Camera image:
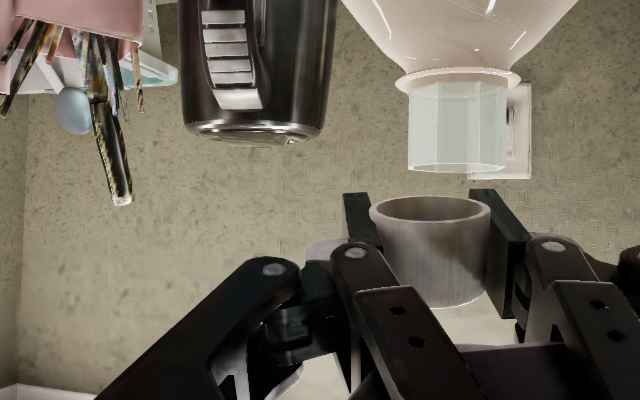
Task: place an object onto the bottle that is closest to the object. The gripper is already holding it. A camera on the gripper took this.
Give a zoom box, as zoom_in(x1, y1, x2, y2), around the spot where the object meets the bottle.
zoom_in(310, 50, 600, 340)
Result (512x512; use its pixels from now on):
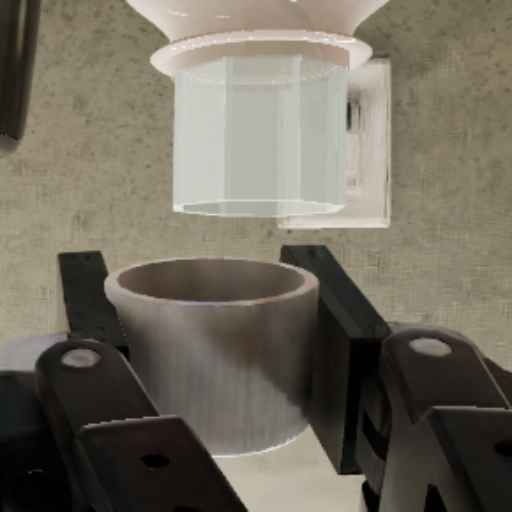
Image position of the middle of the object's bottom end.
(209, 276)
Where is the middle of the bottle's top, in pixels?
(255, 208)
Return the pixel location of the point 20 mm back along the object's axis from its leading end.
(208, 400)
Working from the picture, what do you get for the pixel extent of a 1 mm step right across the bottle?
6.7
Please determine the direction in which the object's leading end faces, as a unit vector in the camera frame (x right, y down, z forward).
[-0.03, -0.97, -0.23]
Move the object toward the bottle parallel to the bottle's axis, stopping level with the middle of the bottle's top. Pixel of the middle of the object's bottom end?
(210, 207)
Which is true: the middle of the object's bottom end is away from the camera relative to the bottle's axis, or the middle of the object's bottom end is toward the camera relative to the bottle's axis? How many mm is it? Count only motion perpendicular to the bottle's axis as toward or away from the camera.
Can't tell exactly from this view: somewhere between 7.0 mm toward and 5.0 mm away. A closer look or another angle would help.
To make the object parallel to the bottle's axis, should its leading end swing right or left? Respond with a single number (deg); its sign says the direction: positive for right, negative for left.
0
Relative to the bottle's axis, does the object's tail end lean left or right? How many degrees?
0°
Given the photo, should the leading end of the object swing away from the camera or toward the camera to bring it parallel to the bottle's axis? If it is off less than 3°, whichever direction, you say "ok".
away
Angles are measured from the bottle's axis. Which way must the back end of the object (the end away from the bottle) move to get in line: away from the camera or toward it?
Toward it
